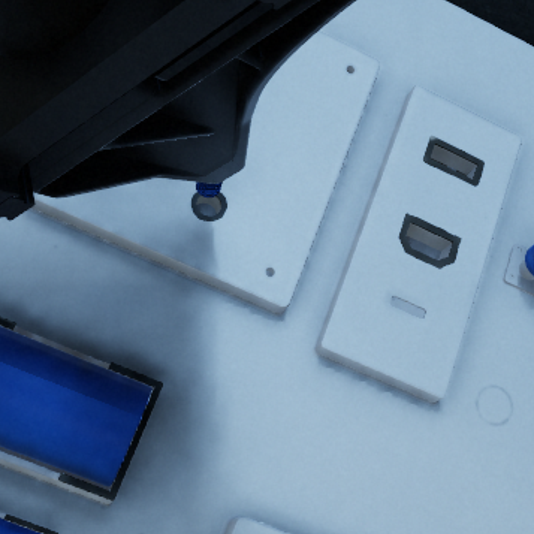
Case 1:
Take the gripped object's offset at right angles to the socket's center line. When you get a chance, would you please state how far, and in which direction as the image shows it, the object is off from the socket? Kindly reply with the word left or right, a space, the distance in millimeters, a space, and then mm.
left 3 mm
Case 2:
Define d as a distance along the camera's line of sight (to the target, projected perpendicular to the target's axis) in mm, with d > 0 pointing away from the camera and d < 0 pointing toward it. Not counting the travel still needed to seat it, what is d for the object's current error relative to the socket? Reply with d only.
-3
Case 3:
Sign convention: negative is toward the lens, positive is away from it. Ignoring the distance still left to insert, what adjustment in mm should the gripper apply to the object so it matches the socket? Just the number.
3
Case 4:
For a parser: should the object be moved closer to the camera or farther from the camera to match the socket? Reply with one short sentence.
It should be moved farther from the camera.
